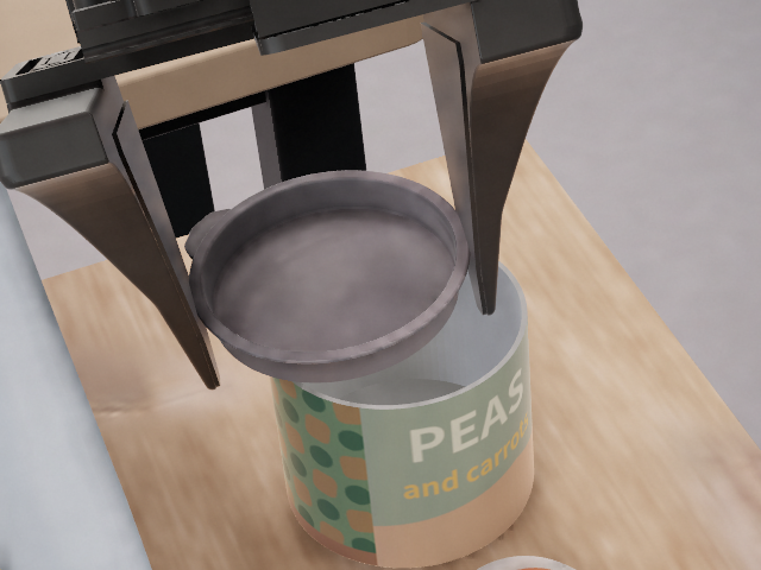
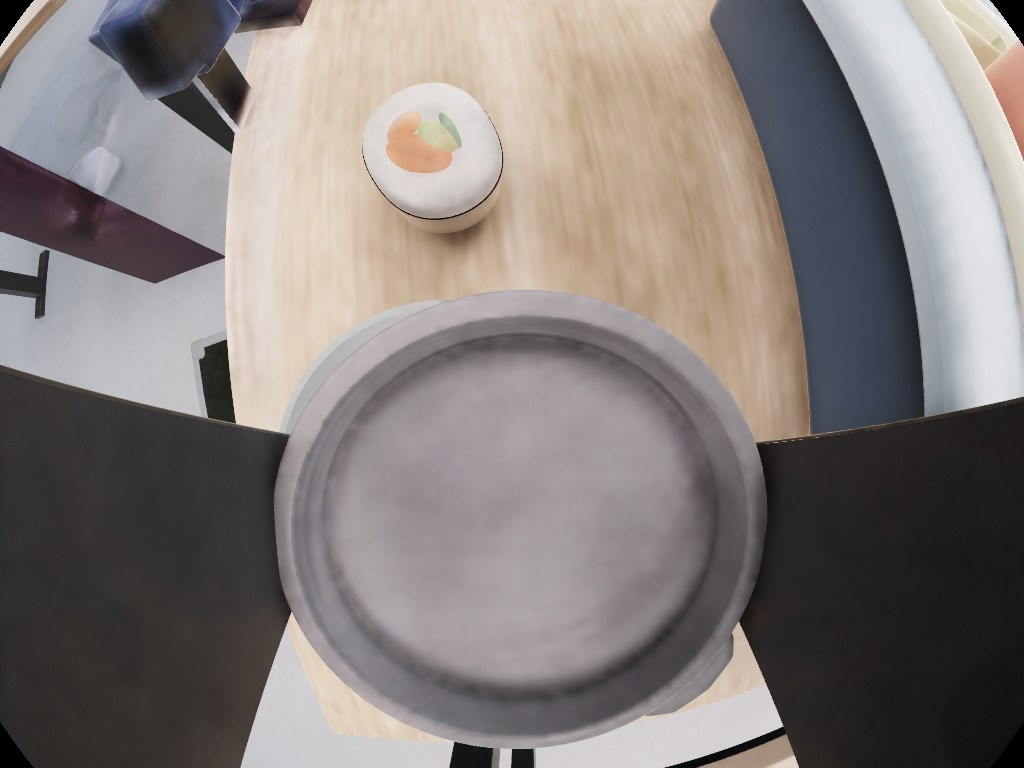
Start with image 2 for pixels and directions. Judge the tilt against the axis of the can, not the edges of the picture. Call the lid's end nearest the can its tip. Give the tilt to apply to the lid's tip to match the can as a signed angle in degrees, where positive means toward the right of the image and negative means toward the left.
+3°
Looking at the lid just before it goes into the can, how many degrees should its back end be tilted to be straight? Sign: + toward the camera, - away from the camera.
-2°
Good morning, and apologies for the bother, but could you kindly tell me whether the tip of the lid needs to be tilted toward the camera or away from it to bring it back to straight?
Toward
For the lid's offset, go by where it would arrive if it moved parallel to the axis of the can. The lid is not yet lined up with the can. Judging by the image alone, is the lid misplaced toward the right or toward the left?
Toward the right
